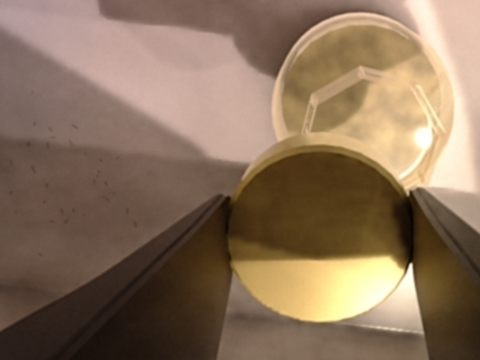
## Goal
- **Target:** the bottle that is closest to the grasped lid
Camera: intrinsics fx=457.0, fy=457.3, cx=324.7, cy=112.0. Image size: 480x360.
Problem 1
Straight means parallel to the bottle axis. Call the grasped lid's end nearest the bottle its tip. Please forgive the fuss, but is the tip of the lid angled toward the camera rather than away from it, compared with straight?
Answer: No
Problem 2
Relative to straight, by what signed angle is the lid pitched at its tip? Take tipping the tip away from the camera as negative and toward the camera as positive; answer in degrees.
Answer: -4°
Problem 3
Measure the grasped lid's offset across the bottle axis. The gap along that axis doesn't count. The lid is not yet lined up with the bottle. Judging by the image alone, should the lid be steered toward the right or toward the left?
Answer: Toward the right
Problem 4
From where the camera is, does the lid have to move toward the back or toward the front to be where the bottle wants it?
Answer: front
